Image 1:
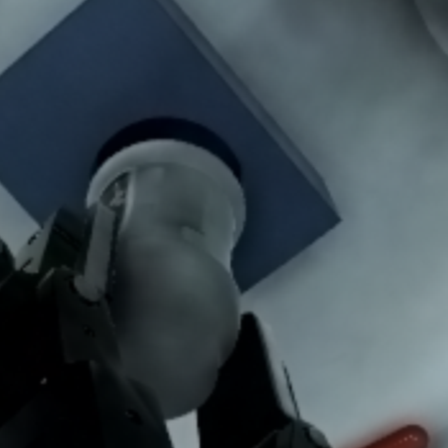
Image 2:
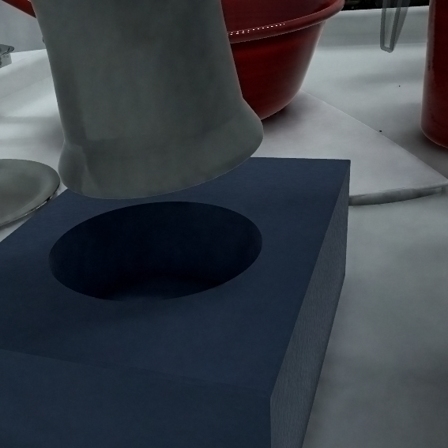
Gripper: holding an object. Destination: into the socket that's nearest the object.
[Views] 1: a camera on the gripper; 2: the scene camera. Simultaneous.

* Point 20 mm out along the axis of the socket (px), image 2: [144, 162]
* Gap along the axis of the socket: 21.5 mm
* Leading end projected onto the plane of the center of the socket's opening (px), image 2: [168, 241]
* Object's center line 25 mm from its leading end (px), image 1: [160, 258]
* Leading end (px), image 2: [159, 153]
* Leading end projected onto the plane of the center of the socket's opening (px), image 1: [168, 182]
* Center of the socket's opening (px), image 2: [153, 244]
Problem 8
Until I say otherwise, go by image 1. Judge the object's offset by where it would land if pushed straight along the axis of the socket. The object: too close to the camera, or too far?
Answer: Too close
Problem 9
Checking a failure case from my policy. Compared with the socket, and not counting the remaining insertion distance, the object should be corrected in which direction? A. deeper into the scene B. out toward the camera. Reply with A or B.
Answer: A
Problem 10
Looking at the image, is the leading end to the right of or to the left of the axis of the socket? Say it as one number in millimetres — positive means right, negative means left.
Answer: 0.4
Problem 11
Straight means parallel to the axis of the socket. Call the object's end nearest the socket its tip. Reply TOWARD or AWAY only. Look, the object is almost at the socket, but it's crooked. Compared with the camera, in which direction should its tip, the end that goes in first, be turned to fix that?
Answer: AWAY
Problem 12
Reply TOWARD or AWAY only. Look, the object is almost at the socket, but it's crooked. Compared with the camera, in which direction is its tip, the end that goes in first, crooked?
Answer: TOWARD
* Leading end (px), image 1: [165, 210]
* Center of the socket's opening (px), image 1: [166, 192]
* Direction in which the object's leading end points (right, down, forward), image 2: [0.22, 0.85, 0.48]
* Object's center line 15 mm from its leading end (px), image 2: [145, 85]
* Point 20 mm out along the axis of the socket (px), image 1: [163, 219]
